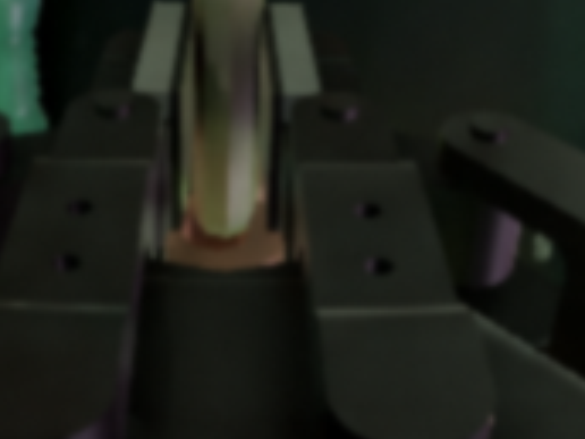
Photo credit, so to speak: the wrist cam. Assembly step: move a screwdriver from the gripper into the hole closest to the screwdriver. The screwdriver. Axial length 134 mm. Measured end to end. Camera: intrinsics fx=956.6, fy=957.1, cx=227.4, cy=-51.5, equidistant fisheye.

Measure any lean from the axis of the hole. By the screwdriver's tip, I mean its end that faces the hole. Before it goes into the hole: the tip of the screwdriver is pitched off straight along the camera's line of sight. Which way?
Away from the lens
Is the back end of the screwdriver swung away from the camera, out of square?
No
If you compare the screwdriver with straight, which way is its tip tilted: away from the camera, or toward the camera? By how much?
Away from the camera, 8 degrees
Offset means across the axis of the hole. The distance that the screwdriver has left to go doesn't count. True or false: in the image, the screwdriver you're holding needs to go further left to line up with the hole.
True
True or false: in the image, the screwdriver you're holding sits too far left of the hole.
False
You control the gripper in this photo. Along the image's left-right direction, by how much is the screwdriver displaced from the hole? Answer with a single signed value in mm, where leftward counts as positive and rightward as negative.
-1.6 mm
